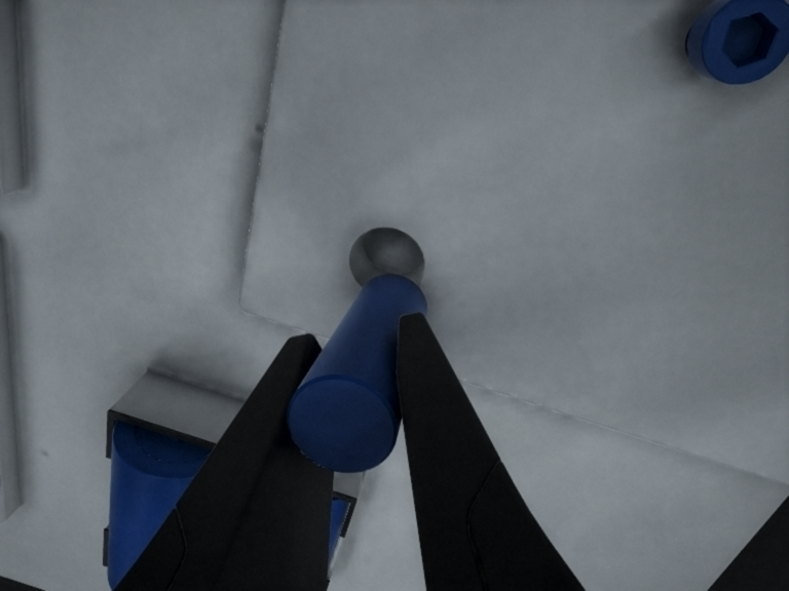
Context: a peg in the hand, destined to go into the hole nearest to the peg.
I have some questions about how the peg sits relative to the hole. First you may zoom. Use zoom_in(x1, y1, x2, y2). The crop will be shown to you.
zoom_in(150, 220, 510, 580)
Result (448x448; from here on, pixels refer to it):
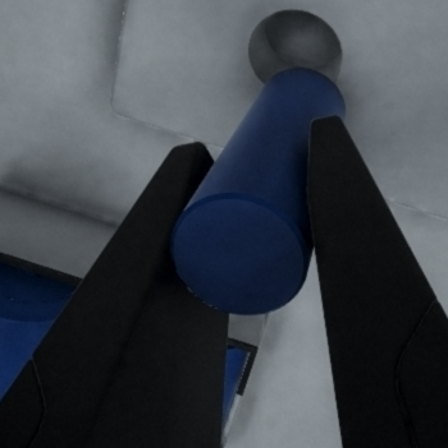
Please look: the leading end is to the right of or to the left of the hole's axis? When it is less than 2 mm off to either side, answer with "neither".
Right
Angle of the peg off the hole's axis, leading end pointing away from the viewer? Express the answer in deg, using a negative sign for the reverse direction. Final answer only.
7
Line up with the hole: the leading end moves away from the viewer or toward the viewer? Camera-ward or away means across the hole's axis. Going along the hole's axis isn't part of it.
Toward
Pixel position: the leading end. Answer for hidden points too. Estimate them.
(301, 109)
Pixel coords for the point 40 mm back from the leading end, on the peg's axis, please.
(257, 217)
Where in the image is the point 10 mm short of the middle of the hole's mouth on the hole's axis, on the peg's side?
(284, 78)
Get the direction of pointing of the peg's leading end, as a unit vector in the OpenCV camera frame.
[0.14, -0.32, 0.94]
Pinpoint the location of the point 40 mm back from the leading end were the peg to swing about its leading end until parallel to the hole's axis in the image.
(252, 248)
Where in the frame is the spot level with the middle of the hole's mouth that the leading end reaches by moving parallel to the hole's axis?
(304, 102)
